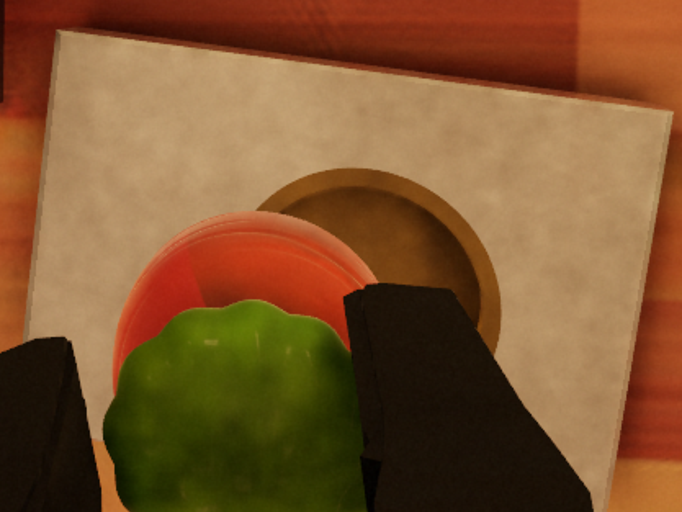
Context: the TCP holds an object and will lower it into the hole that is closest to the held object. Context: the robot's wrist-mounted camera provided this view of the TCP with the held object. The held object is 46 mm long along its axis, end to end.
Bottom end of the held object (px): (255, 349)
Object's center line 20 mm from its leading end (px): (251, 388)
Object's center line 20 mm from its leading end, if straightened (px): (236, 390)
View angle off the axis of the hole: 12.7°
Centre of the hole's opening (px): (355, 310)
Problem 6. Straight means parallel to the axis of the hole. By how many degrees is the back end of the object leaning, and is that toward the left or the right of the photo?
4.9°, toward the right.
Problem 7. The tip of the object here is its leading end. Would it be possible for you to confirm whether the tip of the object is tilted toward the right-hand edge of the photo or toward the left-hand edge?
It is tilted toward the left-hand edge.
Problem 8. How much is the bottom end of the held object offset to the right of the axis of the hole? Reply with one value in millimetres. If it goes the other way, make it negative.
-11
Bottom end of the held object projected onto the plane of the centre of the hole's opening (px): (293, 268)
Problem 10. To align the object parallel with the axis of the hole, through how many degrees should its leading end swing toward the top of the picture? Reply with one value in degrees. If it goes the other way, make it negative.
0.7
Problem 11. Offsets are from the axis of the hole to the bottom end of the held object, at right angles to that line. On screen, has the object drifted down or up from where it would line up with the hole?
Up
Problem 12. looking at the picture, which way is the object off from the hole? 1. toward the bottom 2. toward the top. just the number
2
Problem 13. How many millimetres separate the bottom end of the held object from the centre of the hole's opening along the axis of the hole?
Can't tell exactly from nearly end-on: roughly 42 to 69 mm. A side view would help.
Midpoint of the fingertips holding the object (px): (242, 393)
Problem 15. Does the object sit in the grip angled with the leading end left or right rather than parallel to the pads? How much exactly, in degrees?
Right, 0.1°
